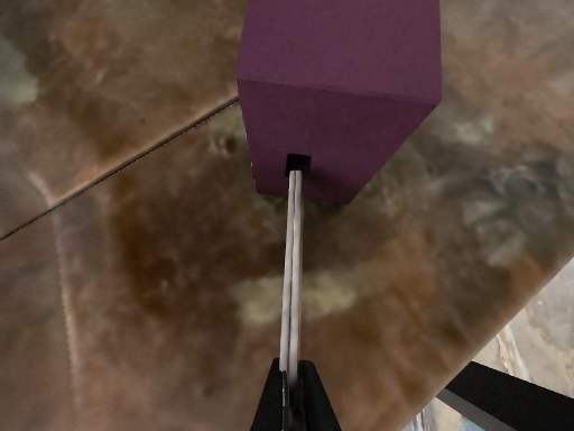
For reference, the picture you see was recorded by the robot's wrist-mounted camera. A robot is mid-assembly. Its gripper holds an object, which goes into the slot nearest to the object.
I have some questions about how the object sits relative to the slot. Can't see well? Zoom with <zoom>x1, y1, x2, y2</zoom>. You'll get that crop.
<zoom>180, 80, 400, 300</zoom>
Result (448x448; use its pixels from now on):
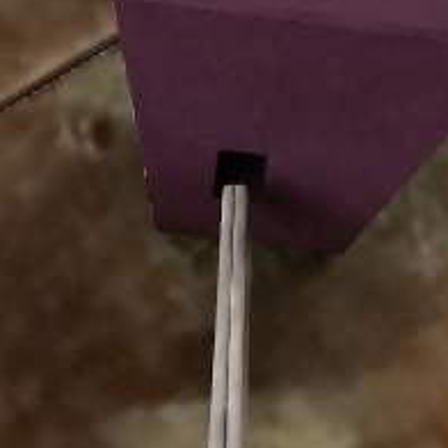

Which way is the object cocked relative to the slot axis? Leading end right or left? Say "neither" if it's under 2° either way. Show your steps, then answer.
Leading end at (238, 201)
30 mm back along its center line: (231, 373)
If it were straight, that would be at (218, 373)
The difference has a component of 13.4 px right
At about 6.2 px/mm, that's 13.4 / 6.2 = 2.2 mm
Its tail end leans asin(2.2 / 30) = 4° that way, so its leading end points left
Answer: Left

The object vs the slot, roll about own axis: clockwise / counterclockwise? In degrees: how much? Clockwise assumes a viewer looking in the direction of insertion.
9° counterclockwise
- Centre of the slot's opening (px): (241, 179)
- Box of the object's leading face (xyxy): [222, 182, 251, 217]
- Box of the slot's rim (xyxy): [212, 148, 277, 204]
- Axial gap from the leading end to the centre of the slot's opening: 3.0 mm
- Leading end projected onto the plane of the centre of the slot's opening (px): (240, 185)
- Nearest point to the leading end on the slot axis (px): (240, 195)
